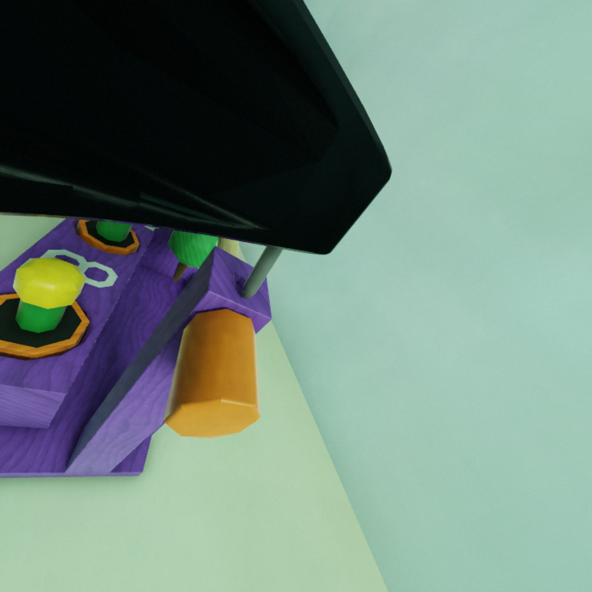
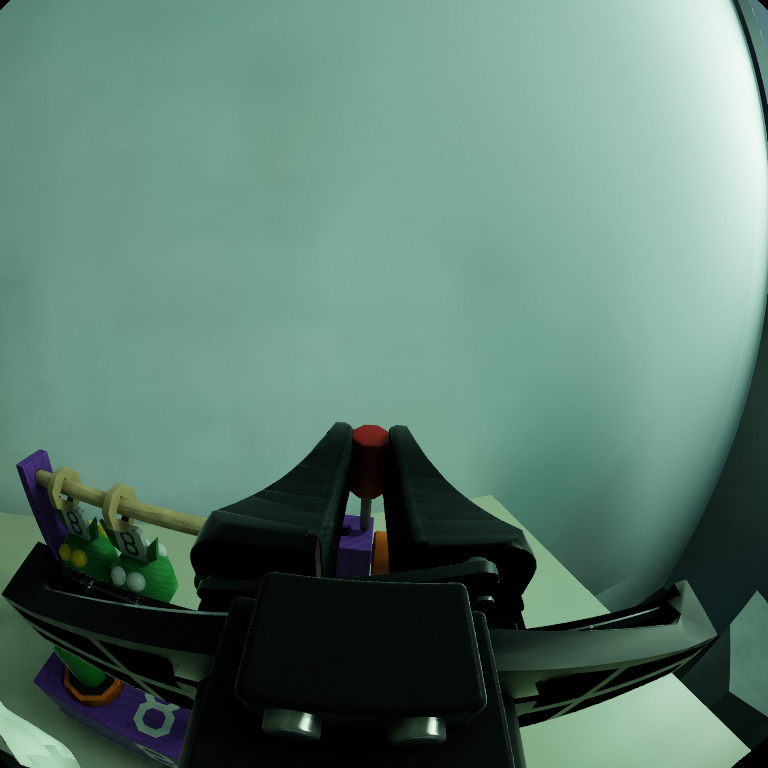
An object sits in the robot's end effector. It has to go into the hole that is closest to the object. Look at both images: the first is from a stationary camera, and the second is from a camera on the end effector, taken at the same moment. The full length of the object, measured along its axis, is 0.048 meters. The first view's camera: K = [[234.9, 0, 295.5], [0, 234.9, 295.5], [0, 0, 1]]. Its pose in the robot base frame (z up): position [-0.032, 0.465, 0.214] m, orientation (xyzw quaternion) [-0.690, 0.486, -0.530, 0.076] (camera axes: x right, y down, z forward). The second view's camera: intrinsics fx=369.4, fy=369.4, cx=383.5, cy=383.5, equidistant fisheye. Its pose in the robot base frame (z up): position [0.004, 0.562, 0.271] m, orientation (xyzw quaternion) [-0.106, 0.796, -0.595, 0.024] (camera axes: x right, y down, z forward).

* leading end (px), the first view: (244, 297)
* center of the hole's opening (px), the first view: (242, 280)
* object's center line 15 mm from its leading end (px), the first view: (267, 259)
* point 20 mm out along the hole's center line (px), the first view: (280, 236)
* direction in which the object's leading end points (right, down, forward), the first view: [-0.53, 0.68, 0.50]
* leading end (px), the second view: (364, 530)
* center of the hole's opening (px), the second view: (343, 530)
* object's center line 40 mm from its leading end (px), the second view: (369, 453)
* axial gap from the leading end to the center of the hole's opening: 1 mm
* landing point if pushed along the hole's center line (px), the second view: (364, 532)
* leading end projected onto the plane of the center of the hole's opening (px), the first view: (243, 298)

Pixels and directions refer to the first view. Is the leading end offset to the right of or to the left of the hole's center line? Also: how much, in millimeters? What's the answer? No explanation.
right, 4 mm

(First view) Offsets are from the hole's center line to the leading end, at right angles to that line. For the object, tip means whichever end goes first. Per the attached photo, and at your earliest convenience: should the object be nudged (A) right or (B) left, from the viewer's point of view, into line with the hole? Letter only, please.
B

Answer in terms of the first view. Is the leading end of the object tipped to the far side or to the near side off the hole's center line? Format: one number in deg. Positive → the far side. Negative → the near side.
+4

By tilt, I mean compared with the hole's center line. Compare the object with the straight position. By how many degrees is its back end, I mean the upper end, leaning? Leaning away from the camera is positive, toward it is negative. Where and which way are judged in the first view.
-4°

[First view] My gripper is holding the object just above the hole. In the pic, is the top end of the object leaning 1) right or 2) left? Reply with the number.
2

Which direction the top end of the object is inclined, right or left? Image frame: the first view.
It is inclined to the left.

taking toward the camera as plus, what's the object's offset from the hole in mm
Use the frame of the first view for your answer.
+8 mm

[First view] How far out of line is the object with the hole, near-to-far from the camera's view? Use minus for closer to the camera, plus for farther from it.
-8 mm
